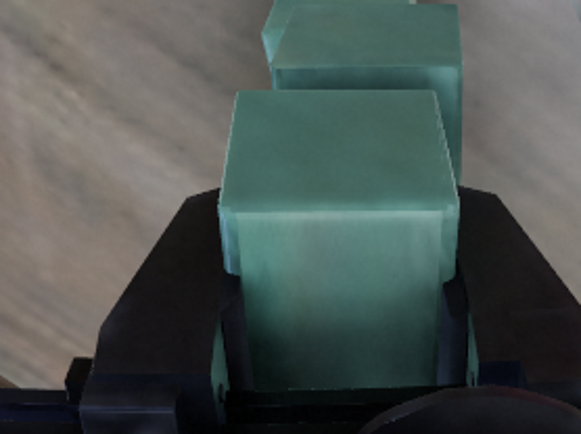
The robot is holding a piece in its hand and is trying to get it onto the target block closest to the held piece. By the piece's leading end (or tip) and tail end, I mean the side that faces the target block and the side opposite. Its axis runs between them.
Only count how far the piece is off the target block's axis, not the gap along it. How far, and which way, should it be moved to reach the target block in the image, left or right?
5 mm right
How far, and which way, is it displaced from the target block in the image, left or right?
5 mm left
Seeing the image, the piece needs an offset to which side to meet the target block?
The right
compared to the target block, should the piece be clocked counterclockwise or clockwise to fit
counterclockwise
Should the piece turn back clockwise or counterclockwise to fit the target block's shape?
counterclockwise
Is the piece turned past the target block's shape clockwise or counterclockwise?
clockwise
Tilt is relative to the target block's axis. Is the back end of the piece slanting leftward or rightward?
It slants rightward.
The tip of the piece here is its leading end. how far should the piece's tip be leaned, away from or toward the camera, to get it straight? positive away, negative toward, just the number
+4°
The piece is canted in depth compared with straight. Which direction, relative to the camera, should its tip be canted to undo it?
Away from the camera
